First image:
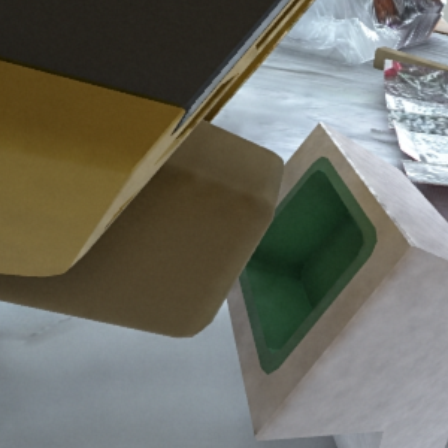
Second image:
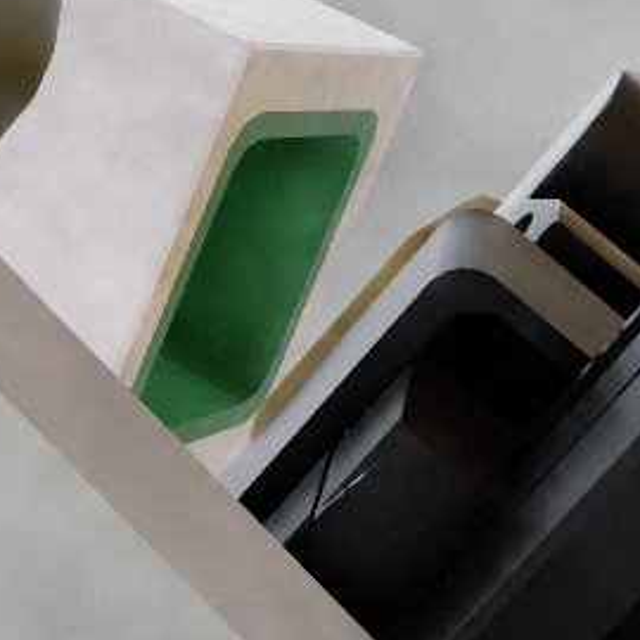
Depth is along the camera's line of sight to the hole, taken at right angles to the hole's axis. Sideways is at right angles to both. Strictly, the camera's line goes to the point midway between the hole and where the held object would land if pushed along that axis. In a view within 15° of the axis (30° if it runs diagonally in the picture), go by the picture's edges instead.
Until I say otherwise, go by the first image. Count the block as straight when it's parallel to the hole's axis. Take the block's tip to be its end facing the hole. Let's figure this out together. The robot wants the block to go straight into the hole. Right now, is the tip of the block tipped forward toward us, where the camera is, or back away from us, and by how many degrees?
Forward toward us, 21 degrees.
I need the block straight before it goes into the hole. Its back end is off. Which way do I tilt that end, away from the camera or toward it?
Toward the camera.
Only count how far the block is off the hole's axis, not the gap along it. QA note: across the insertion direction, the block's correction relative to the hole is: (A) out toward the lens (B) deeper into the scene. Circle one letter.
B
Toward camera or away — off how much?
3.7 mm toward the camera.
